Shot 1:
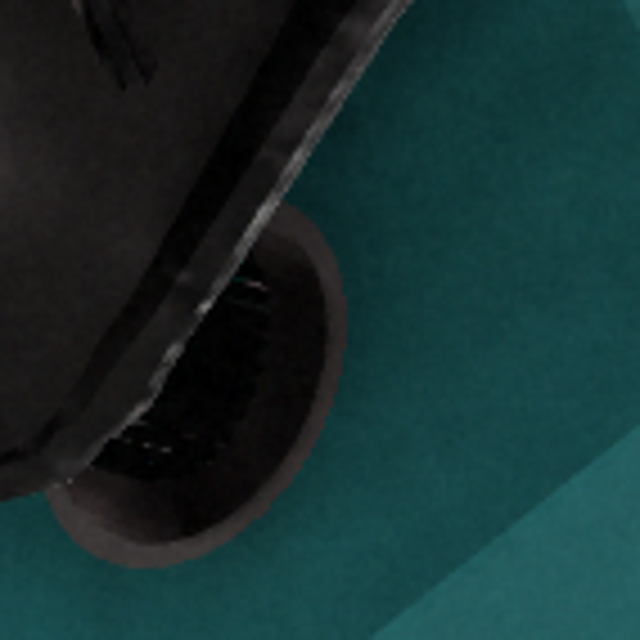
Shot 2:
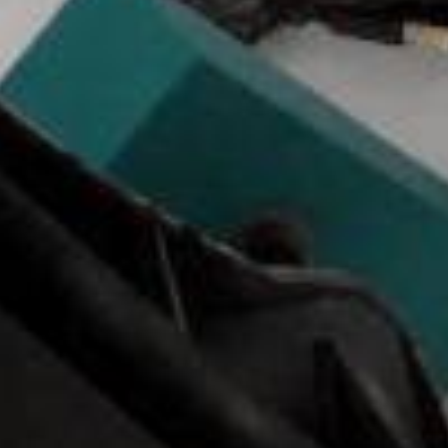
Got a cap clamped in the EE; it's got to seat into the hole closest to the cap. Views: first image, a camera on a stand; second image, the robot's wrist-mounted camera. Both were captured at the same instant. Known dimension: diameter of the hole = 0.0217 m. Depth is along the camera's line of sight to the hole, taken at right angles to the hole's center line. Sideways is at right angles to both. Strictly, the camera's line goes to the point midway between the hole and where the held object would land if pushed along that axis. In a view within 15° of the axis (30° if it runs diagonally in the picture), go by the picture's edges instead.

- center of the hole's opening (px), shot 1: (187, 375)
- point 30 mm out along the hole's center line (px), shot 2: (360, 431)

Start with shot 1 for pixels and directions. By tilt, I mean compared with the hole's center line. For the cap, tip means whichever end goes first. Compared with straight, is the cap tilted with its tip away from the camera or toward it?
It's tilted with its tip toward the camera.
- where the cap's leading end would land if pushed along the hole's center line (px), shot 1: (211, 366)
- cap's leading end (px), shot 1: (191, 357)
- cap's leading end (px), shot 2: (246, 280)
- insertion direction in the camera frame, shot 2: [-0.48, -0.50, 0.72]

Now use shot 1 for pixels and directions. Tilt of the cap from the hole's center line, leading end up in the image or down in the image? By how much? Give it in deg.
up, 9°

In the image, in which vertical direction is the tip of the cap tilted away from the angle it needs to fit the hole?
Up

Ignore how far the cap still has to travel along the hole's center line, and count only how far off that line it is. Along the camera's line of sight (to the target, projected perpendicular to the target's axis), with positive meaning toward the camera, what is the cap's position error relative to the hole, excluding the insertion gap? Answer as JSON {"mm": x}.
{"mm": 1.6}
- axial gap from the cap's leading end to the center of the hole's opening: 0.18 cm
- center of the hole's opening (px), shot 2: (243, 278)
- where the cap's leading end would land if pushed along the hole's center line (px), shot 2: (240, 272)

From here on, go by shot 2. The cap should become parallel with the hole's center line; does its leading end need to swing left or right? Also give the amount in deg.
right, 2°
